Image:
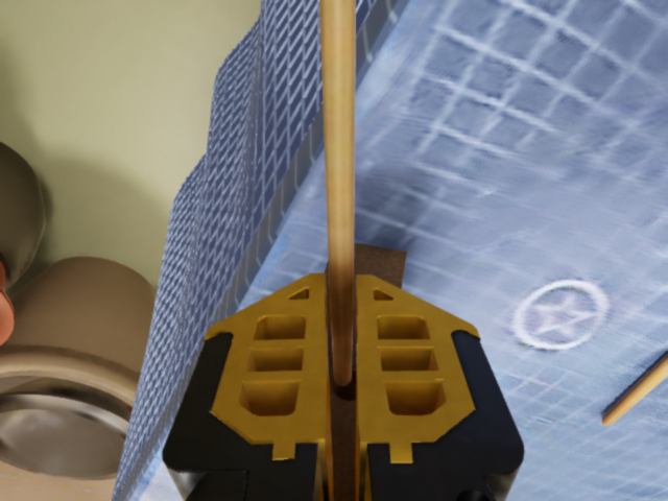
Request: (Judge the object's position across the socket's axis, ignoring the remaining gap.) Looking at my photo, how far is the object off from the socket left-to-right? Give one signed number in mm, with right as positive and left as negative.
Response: -1.9 mm
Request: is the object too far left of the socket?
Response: yes
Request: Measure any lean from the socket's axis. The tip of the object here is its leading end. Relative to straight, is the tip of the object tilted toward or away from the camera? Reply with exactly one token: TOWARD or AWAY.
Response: TOWARD
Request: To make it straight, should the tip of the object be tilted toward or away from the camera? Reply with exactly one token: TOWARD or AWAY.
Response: AWAY
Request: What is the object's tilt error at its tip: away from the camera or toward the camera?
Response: The tip is off by 9° toward the camera.
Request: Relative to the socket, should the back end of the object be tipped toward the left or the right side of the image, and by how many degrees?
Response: Toward the right side, 5 degrees
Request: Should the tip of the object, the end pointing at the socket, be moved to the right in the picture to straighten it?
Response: No
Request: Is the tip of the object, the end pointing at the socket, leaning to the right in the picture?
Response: Yes
